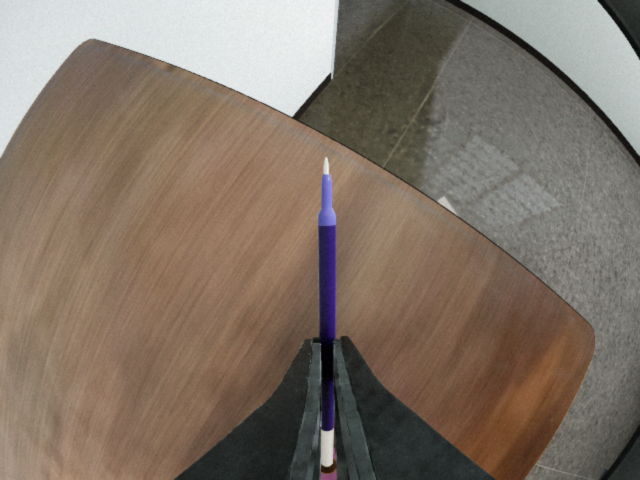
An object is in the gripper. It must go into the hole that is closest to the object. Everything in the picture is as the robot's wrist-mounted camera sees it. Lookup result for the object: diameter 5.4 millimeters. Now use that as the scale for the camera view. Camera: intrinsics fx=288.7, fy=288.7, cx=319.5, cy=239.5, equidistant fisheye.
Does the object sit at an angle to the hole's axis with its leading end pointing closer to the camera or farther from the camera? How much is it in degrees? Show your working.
Leading end at (326, 462)
50 mm back along its center line: (327, 383)
If it were straight, that would be at (326, 396)
The difference has a component of 14.7 px farther from the camera
At about 2.02 px/mm, that's 14.7 / 2.02 = 7.3 mm
Its back end leans asin(7.3 / 50) = 8° that way, so its leading end points closer to the camera
Answer: 8 degrees closer
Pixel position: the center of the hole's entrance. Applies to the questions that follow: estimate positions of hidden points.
(326, 465)
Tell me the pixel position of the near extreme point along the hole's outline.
(326, 473)
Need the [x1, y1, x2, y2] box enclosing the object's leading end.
[320, 457, 332, 466]
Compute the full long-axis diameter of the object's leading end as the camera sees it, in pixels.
12
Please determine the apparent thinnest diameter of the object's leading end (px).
9
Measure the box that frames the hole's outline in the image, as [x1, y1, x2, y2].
[317, 457, 336, 473]
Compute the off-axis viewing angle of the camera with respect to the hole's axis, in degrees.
27
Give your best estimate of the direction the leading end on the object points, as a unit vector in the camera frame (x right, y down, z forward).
[0.01, 0.99, 0.17]
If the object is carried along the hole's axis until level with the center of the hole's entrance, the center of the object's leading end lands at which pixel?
(326, 464)
